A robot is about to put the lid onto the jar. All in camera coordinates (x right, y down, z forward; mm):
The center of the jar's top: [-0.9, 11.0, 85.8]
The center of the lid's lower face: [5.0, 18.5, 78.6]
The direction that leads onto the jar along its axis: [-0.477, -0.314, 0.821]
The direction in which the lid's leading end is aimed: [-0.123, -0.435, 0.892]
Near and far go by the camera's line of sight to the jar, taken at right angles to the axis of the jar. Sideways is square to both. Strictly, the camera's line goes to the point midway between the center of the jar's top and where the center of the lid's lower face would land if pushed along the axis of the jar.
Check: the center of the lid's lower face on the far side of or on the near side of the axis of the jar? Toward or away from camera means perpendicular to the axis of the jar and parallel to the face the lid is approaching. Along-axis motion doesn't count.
Far side
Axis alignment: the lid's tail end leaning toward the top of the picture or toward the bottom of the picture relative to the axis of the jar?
Down
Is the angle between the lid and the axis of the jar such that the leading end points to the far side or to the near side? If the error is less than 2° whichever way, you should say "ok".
Far side
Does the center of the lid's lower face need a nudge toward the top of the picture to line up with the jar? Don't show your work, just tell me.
Yes
